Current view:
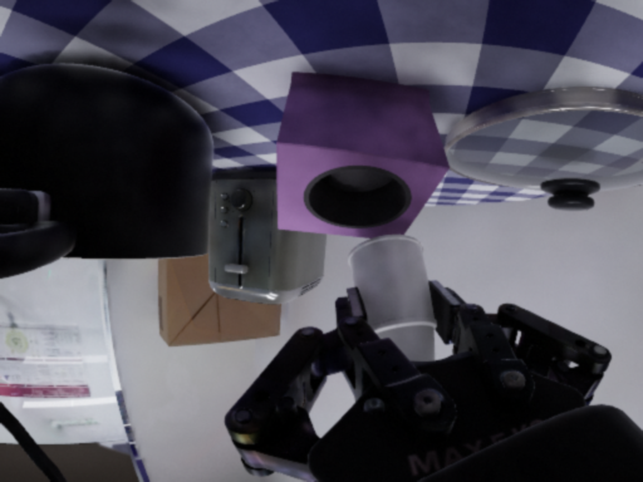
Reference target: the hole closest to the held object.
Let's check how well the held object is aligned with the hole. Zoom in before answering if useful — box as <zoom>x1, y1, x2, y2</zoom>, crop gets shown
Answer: <zoom>240, 130, 500, 390</zoom>
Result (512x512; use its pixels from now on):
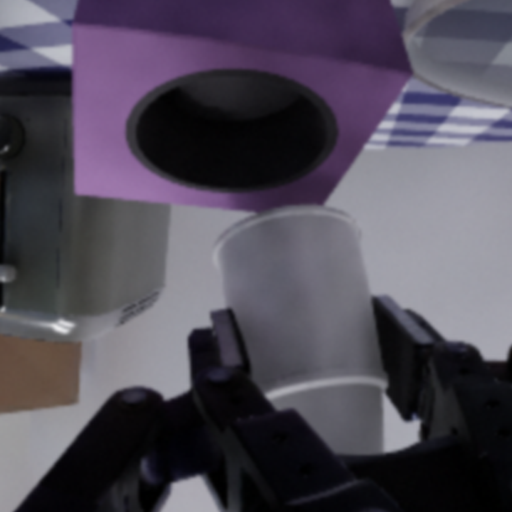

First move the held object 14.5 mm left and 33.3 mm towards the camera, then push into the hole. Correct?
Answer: Not yet. Swing the held object's tail end 7 degrees left and 4 degrees away from the camera, pivoting on its leading end. Then make that move, and push it straight in.

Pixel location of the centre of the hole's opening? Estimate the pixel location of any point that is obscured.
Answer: (232, 139)

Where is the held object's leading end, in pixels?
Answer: (287, 245)

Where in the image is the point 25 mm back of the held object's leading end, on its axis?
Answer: (301, 320)

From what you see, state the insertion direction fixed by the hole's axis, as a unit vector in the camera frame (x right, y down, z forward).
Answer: [0.05, -0.88, 0.48]

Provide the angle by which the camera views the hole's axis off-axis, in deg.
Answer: 54

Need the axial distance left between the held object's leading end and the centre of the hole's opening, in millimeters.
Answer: 16.2

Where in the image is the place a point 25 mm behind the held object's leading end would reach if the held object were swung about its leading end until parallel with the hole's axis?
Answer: (290, 323)

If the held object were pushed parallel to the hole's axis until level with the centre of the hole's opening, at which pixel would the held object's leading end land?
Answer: (284, 199)

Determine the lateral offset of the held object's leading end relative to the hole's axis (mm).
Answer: 36.3
